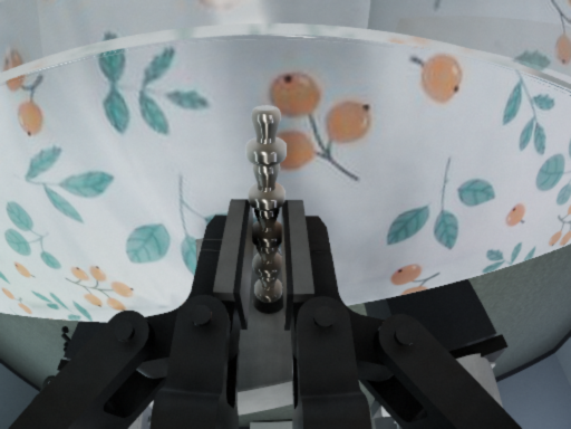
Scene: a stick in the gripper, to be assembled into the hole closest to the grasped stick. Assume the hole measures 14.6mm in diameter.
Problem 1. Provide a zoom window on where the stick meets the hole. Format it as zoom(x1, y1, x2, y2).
zoom(220, 210, 360, 350)
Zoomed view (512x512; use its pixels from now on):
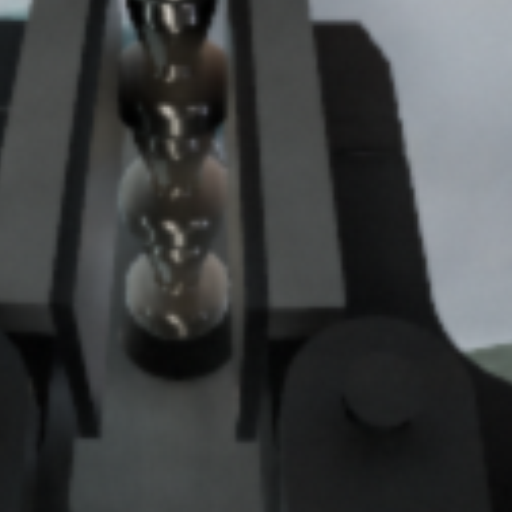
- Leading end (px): [178, 305]
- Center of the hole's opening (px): [180, 331]
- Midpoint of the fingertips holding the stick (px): [172, 87]
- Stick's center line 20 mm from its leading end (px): [175, 189]
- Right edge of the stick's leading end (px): [228, 304]
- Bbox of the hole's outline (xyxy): [119, 285, 240, 380]
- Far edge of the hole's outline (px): [178, 284]
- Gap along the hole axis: 3.1 mm
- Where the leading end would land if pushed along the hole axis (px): [178, 321]
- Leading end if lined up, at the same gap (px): [179, 315]

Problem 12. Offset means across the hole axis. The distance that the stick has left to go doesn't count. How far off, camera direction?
1.5 mm too far from the camera.

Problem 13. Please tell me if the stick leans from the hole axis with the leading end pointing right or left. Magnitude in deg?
0°

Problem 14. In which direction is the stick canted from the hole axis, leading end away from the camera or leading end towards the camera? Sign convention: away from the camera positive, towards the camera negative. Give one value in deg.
1
